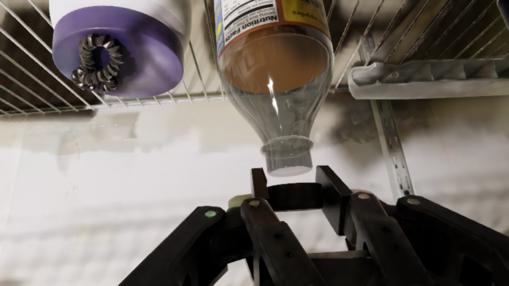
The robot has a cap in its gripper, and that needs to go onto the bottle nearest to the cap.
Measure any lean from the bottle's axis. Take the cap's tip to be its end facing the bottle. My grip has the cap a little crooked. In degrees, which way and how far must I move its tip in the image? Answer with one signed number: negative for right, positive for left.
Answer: 2°
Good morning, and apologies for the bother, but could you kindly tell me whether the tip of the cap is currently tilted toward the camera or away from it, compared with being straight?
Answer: Toward
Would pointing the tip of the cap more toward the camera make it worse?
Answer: Yes
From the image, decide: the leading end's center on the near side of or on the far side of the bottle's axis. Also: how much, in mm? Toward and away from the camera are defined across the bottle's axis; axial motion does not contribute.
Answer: Hard to tell from this view: probably between 2 mm to the near side and 9 mm to the far side. I'd look again from closer, or from another side.
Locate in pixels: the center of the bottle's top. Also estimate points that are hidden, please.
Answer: (289, 172)
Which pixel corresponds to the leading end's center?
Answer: (293, 186)
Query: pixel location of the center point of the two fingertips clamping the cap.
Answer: (289, 182)
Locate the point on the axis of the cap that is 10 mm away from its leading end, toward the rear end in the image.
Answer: (294, 205)
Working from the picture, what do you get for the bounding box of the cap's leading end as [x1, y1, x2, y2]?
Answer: [265, 182, 321, 189]
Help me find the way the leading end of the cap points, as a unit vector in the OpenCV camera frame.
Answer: [-0.06, -0.96, 0.26]
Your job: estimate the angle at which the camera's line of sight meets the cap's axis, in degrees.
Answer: 84
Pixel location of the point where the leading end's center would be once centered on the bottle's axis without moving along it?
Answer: (291, 185)
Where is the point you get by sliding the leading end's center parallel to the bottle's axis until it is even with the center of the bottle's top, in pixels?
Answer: (291, 173)
